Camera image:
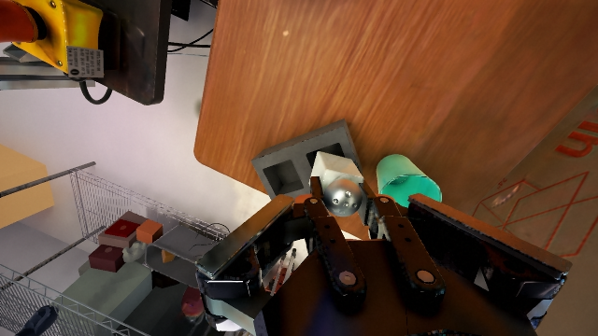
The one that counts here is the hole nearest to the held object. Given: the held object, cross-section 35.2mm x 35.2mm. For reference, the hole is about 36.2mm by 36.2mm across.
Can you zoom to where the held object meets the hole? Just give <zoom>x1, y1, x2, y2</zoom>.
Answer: <zoom>240, 90, 400, 250</zoom>
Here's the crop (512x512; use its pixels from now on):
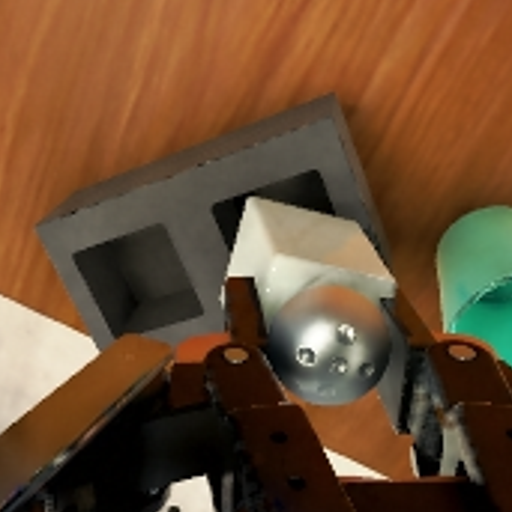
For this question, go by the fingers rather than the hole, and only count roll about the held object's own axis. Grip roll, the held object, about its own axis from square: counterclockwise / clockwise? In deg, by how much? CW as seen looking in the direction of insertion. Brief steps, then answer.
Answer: Across its leading end, its midline runs from (233, 248) to (342, 275)
Square in the fingers, that would run from (231, 262) to (345, 261)
So it's rolled about 15° clockwise
Final answer: Clockwise, 15 deg
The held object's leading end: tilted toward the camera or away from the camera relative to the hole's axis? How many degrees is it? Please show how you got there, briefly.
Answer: Leading end at (288, 262)
50 mm back along its center line: (314, 316)
If it were straight, that would be at (272, 345)
The difference has a component of 33.8 px toward the camera
At about 3.61 px/mm, that's 33.8 / 3.61 = 9.4 mm
Its tail end leans asin(9.4 / 50) = 11° that way, so its leading end points away from the camera
Final answer: Away, 11 deg
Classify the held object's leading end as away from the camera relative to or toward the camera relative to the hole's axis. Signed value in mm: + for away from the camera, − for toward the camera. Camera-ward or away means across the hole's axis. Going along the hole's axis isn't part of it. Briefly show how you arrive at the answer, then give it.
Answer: Leading end at (288, 262), hole at (282, 238)
Gap along the axis ≈ 6.4 mm
Pushed straight in, it lands at (289, 254)
Its miss has a component of 14.2 px away from the camera
Scale that way ≈ 2.89 px/mm
Offset = 14.2 / 2.89 = 4.9 mm
Final answer: 4.9
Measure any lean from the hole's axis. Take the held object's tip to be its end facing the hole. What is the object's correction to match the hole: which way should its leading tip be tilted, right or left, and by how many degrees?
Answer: Right, 9 degrees
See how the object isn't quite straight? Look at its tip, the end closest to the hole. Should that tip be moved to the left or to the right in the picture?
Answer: Right
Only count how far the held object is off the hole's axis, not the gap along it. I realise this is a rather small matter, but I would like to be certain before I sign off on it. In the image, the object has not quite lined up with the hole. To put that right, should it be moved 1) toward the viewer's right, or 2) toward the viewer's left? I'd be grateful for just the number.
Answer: 2
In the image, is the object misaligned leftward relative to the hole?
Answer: No
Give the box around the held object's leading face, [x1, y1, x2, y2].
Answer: [218, 194, 359, 327]
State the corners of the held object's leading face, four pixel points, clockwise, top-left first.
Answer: (248, 194), (359, 221), (326, 327), (218, 301)
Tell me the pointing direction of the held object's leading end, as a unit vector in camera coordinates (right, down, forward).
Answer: [0.02, -0.24, 0.97]
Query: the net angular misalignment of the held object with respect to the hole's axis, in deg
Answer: 14 deg
